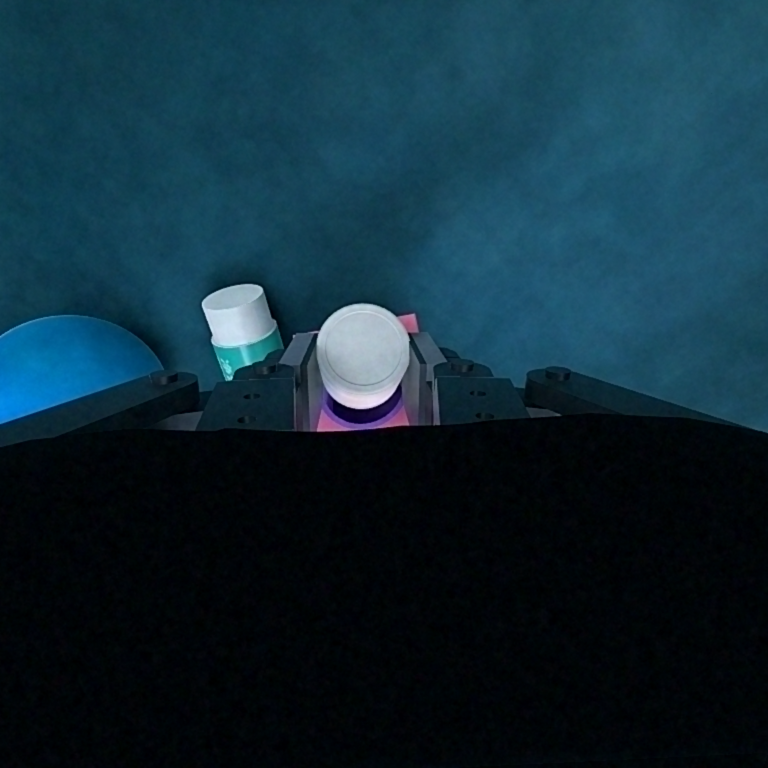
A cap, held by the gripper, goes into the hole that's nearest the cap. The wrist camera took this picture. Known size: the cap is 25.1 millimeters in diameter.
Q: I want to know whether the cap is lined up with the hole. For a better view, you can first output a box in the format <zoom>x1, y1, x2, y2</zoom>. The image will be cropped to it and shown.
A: <zoom>290, 300, 470, 480</zoom>
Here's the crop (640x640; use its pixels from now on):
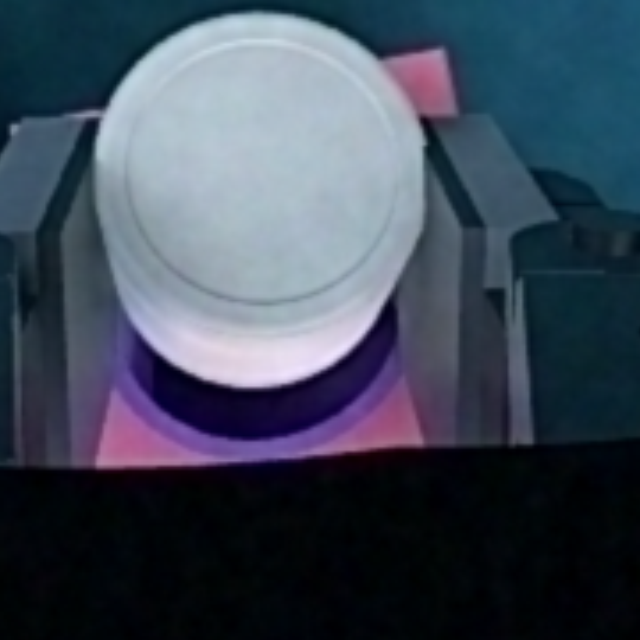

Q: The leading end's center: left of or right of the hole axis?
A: Right

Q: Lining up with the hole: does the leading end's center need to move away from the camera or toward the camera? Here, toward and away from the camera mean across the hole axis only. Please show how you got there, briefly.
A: Leading end at x=252, y=246, hole at x=259, y=305
Gap along the axis ≈ 4.1 mm
Pushed straight in, it lands at x=259, y=267
Its miss has a component of 36.0 px away from the camera
Scale that way ≈ 9.91 px/mm
Offset = 36.0 / 9.91 = 3.6 mm
Answer: Toward

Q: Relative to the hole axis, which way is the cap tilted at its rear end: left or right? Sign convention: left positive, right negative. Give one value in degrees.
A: -5

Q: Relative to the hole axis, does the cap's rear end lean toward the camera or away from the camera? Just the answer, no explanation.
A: Toward

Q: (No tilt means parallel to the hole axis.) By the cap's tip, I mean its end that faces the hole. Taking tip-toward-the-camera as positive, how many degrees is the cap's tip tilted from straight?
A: -17 degrees

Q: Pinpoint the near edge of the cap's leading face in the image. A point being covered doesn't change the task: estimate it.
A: x=295, y=381

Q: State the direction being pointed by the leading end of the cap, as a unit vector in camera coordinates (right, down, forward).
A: [-0.07, 0.19, 0.98]

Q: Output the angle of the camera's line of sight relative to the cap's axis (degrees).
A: 13 degrees

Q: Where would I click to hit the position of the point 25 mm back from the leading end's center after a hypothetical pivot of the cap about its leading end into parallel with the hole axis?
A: x=203, y=99
